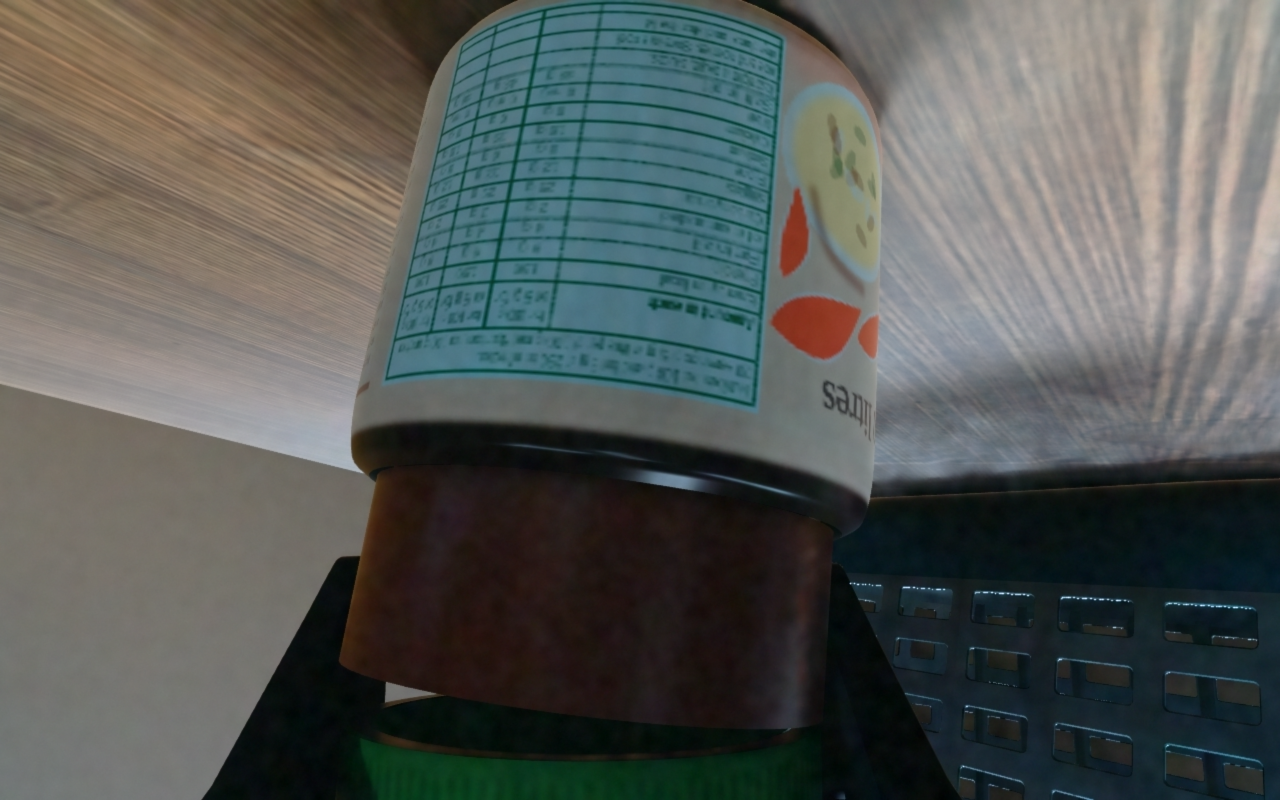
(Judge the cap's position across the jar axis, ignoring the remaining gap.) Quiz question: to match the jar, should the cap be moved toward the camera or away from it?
Toward it

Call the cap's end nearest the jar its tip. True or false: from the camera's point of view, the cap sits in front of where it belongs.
False

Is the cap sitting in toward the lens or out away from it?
out

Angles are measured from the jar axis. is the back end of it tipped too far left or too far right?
right

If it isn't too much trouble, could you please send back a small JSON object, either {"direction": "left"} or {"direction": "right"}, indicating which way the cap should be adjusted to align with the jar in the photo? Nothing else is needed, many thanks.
{"direction": "left"}

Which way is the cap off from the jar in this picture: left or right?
right
